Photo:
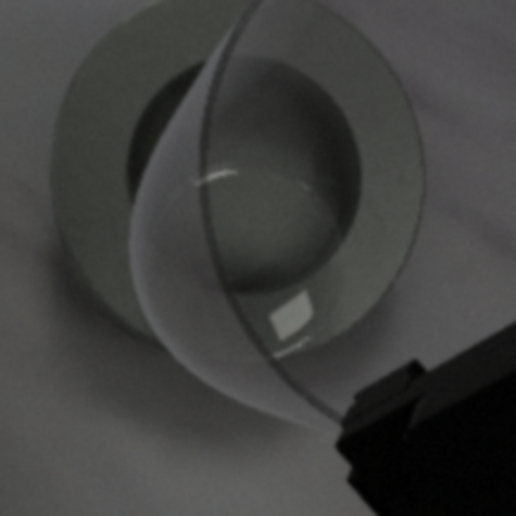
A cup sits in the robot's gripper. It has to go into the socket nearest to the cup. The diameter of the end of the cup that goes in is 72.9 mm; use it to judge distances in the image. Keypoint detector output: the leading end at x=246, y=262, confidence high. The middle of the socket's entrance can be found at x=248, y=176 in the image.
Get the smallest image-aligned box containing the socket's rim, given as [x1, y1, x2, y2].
[126, 55, 361, 295]
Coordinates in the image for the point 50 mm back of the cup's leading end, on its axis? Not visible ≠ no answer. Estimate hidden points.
x=290, y=247
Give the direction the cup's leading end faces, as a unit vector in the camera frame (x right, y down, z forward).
[-0.30, 0.03, 0.95]
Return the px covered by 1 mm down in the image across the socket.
3.2
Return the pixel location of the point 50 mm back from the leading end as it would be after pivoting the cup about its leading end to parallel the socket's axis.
x=285, y=266
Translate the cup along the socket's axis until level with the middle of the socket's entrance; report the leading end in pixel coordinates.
x=241, y=262
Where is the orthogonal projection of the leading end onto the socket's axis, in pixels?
x=253, y=174
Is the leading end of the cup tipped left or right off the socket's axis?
left
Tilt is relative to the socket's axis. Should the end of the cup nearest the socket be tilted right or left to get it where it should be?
right
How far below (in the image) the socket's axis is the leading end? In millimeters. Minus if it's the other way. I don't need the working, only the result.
+27
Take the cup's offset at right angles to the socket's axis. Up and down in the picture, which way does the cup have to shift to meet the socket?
Up
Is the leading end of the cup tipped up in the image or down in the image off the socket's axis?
down
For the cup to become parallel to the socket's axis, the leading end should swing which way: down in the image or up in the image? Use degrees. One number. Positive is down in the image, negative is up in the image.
-6
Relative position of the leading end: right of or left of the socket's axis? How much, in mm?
left, 2 mm
